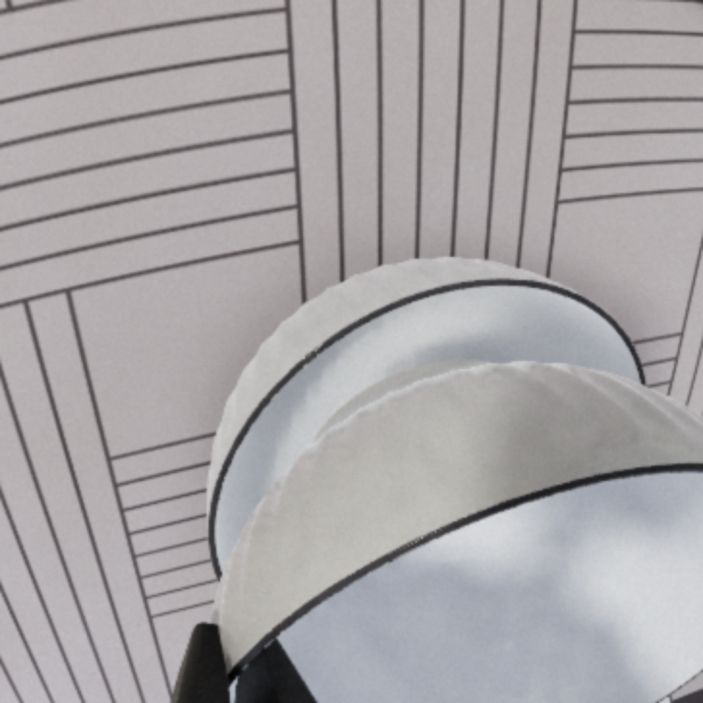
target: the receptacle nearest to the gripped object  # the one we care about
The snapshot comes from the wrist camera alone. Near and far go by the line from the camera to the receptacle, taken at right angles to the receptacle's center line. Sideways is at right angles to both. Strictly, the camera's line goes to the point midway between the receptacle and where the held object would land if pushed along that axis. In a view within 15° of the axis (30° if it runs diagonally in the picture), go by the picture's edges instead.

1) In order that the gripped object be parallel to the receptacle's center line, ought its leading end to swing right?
no
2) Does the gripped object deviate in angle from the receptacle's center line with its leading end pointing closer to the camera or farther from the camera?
closer
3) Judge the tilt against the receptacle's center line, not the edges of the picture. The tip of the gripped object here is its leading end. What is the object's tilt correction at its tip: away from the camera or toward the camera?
The tip needs 6° away from the camera.
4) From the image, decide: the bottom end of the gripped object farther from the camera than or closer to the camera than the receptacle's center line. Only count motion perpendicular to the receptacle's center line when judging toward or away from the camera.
closer
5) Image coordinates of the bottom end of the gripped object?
(425, 454)
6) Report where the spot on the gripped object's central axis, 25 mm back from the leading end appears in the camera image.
(465, 547)
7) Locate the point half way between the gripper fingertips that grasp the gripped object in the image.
(226, 650)
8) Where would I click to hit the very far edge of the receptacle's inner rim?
(512, 602)
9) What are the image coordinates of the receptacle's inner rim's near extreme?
(342, 337)
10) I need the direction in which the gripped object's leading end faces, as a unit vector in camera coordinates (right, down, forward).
[-0.22, -0.78, 0.58]
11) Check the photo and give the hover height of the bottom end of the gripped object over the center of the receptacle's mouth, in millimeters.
7.7
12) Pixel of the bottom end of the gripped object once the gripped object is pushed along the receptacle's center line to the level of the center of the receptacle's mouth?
(411, 432)
